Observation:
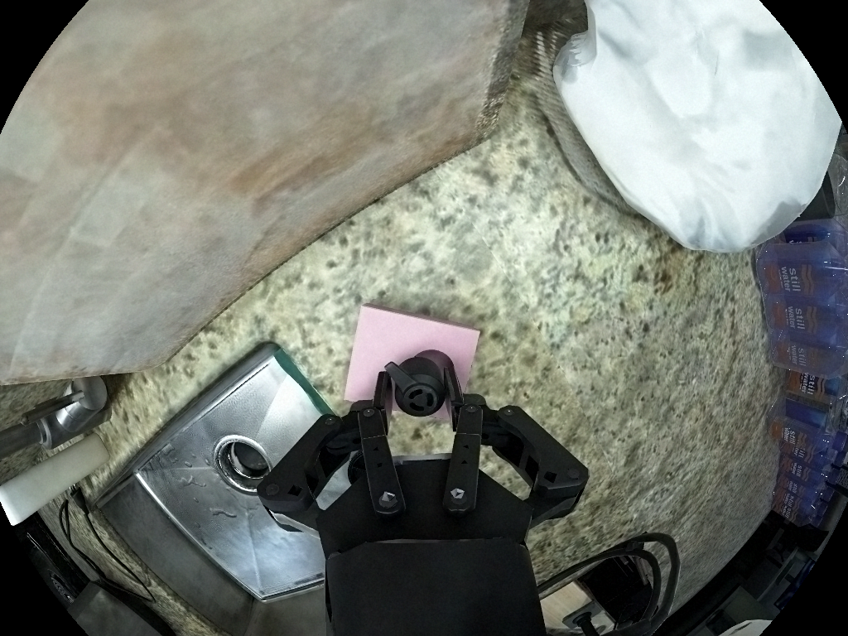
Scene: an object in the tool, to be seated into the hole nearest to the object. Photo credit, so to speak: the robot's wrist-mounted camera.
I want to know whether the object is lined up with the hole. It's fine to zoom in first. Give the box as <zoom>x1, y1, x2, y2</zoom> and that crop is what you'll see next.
<zoom>350, 310, 470, 430</zoom>
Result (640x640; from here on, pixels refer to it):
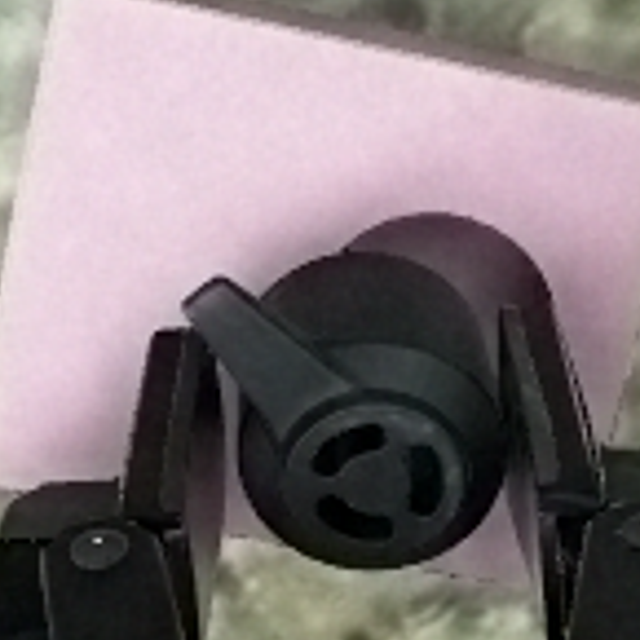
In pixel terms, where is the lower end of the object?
(362, 362)
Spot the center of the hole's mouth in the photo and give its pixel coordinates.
(432, 331)
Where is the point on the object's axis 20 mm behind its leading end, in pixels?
(373, 435)
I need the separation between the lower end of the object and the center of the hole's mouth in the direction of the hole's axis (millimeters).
6
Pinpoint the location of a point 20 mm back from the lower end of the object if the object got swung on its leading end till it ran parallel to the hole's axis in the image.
(372, 411)
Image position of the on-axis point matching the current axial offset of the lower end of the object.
(437, 343)
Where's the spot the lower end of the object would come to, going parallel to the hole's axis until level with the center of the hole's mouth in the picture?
(359, 349)
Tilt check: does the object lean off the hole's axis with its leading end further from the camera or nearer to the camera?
nearer
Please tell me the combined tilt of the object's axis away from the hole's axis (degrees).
9
